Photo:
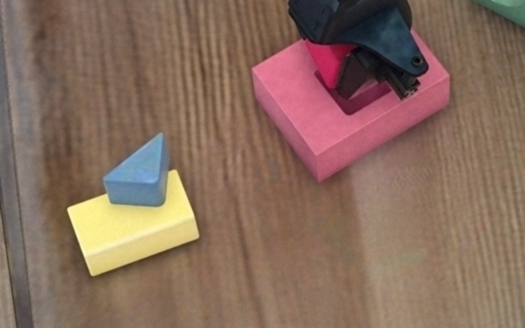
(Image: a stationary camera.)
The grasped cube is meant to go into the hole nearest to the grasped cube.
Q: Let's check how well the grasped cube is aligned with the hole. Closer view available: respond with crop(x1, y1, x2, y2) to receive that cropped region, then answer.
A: crop(230, 0, 460, 230)
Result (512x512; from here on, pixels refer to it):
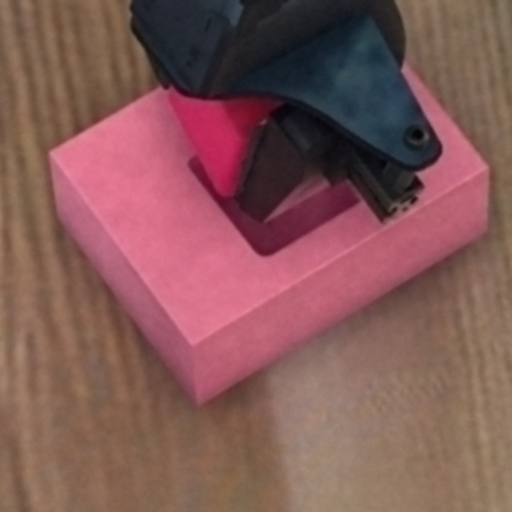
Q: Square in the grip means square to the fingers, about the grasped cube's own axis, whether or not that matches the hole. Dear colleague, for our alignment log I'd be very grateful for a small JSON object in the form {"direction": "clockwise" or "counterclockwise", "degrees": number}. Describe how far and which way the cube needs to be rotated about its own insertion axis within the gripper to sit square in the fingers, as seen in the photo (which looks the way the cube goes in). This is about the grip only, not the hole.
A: {"direction": "counterclockwise", "degrees": 10}
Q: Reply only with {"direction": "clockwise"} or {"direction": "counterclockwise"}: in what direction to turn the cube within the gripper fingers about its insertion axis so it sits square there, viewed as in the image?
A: {"direction": "counterclockwise"}
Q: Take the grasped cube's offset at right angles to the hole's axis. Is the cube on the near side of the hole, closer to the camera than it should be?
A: No
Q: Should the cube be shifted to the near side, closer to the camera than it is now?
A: Yes
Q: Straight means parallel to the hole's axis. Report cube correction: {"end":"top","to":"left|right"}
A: {"end":"top","to":"left"}
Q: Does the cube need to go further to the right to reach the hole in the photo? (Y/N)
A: Y
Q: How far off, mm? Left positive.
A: 6.8 mm
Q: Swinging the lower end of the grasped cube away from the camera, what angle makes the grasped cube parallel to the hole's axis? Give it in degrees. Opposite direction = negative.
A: -2
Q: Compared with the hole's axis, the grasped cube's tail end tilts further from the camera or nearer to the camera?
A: Nearer
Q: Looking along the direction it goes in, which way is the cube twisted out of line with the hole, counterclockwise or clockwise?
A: It's twisted 7° clockwise out of line.
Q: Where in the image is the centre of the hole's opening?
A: (281, 176)
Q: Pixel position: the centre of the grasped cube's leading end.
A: (249, 128)
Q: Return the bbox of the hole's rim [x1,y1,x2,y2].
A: [184, 91, 378, 262]
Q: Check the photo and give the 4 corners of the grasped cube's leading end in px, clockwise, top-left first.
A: (164, 95), (280, 54), (335, 160), (218, 202)
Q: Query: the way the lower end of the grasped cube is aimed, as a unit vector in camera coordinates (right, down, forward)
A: [-0.14, 0.41, 0.90]
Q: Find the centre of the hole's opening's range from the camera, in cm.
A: 108.2 cm
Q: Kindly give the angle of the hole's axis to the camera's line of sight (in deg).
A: 28
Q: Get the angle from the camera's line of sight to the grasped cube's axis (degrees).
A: 29
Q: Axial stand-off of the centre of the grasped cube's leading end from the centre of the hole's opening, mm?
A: 4.3 mm
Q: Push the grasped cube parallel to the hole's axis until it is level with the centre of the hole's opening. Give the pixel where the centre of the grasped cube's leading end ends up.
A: (250, 137)
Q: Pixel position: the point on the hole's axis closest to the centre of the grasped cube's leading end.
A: (281, 167)
